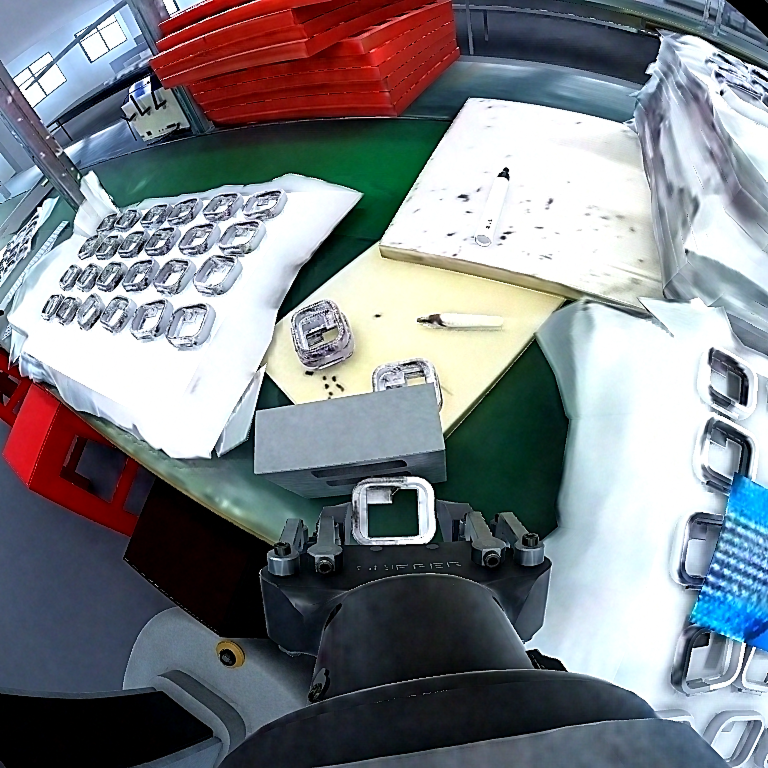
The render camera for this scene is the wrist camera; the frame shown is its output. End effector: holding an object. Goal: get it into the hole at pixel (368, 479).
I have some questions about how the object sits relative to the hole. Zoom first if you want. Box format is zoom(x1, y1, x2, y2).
zoom(270, 390, 490, 610)
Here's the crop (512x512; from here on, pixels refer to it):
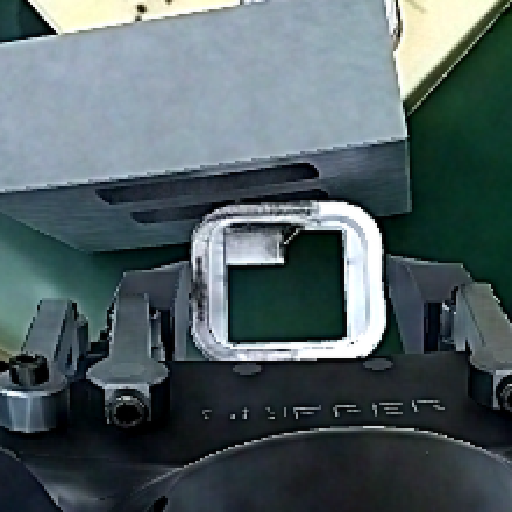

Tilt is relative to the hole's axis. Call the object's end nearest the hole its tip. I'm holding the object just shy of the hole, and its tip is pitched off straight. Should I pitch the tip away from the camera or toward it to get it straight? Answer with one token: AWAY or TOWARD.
AWAY

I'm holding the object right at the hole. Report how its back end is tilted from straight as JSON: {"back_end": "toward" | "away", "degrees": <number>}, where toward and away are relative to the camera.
{"back_end": "away", "degrees": 2}

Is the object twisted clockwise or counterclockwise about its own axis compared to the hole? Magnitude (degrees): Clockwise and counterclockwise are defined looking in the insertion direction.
Clockwise, 11°

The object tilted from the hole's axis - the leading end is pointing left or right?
Right

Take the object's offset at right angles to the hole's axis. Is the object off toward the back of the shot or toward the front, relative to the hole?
Toward the front

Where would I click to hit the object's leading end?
(284,202)

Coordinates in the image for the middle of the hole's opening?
(228,207)

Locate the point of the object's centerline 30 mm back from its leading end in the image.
(288,316)

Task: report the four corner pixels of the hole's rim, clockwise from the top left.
(123,213), (325,187), (331,200), (141,224)

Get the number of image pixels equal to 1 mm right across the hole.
3.6

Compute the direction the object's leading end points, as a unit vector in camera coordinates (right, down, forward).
[-0.02, -0.91, 0.41]

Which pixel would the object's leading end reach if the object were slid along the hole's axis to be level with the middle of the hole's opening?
(283,192)
